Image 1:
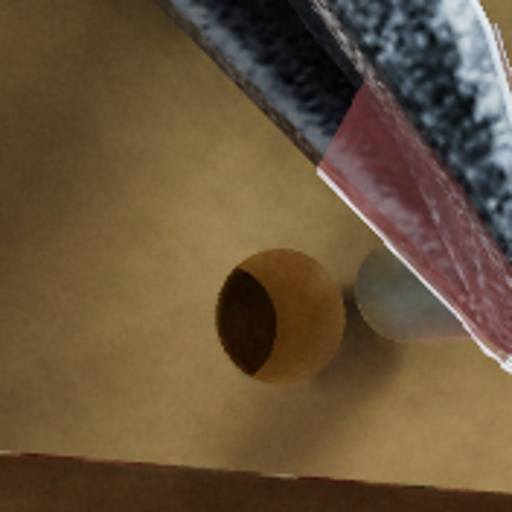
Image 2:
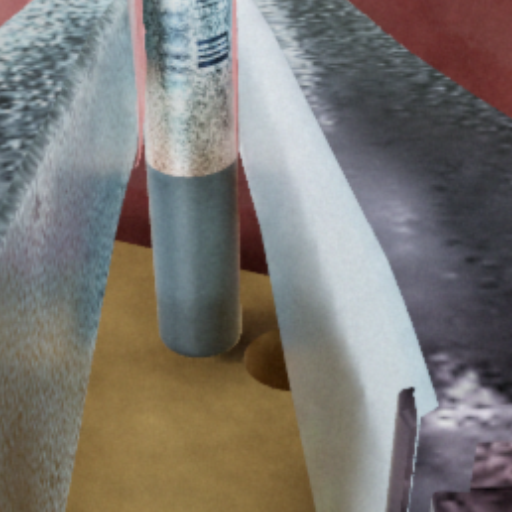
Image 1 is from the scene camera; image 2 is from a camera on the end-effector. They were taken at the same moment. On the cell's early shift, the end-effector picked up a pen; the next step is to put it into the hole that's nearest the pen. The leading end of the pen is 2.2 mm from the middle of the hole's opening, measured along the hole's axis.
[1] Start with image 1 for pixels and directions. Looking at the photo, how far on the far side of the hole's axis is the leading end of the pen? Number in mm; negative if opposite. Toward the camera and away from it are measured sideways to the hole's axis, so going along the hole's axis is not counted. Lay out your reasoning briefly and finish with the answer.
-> Image 1: leading end at [402, 289], hole at [281, 316]
Image 2: leading end at [200, 336], hole at [297, 358]
Let g be the gap along the axis, d the offset away from image 1's camera, and s the offset downward in image 1
s ≈ -0.8 mm
In image 1 it looks 10.1 mm out along the axis: 0.3 g + 0.95 d + 0.01 s = 10.1
In image 2 it looks 2.4 mm out along the axis: 0.8 g + 0.12 d + 0.59 s = 2.4
Solving: g = 2.1 mm, d = 10.0 mm
=> 10.0
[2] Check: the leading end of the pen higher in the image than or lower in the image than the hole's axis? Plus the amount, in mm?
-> Higher, 0.8 mm
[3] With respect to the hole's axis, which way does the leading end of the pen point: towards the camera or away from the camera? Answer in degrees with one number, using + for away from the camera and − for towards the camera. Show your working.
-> If it were straight, the pen would be seen about 21° from end-on
It's seen about 20° from end-on
Its tail end leans 21 - 20 = 1° towards the camera, so its leading end points away from the camera
=> 1
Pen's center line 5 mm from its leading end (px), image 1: [423, 286]
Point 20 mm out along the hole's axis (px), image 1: [363, 305]
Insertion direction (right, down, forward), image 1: [-0.31, 0.07, 0.95]
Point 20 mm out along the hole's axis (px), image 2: [289, 194]
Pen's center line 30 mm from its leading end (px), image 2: [188, 84]
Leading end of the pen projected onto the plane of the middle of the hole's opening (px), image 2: [201, 353]
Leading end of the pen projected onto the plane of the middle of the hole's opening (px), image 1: [393, 290]
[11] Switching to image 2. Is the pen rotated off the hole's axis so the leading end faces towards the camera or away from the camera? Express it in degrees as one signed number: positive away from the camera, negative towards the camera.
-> 0
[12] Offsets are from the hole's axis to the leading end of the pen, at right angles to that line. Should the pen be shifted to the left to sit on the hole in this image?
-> No
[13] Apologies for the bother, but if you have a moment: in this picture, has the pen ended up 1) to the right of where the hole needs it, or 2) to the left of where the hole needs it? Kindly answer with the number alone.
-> 2
